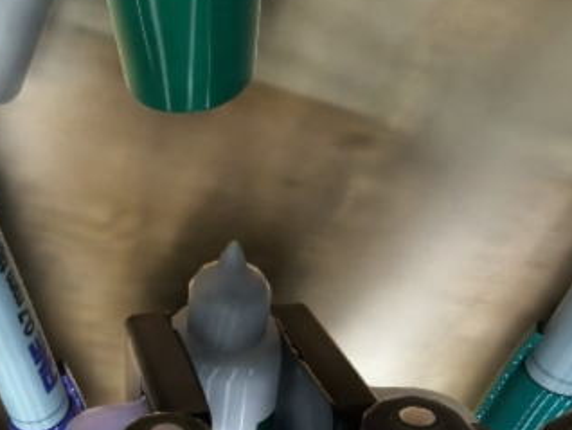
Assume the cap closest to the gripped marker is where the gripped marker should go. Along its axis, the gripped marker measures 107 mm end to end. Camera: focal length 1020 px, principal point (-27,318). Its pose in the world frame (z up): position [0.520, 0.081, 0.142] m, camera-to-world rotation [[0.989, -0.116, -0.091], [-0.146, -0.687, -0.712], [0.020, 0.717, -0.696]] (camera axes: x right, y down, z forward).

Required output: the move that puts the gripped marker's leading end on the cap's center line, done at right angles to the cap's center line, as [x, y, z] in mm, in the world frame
[-4.8, -0.3, -0.1]

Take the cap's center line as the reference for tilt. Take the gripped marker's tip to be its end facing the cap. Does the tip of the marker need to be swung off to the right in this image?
No.

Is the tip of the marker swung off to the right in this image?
Yes.

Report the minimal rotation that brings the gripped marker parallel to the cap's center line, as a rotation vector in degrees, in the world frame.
[10, 1, 9]

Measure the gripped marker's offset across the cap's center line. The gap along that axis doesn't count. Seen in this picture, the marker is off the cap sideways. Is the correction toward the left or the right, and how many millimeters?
Toward the left, 5 mm

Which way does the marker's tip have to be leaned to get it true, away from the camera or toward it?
Toward

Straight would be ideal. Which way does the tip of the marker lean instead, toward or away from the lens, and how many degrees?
Away from the lens, 11°

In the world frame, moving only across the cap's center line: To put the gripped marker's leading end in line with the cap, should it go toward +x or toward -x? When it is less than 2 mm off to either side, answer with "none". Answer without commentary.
-x

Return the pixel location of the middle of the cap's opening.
(189,76)

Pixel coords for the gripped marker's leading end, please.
(234,242)

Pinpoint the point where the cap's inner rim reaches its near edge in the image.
(190,109)

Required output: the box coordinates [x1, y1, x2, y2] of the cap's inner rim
[132, 44, 248, 109]

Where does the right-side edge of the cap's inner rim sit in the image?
(248,70)

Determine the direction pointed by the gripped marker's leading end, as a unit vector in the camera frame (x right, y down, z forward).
[-0.06, -0.81, -0.59]

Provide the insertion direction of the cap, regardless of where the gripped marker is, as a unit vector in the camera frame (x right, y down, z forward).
[-0.20, -0.68, -0.70]

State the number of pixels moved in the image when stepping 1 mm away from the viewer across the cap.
4.6

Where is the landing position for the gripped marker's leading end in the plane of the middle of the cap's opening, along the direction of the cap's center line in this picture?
(228,69)

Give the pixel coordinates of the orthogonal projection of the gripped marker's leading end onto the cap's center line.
(200,247)
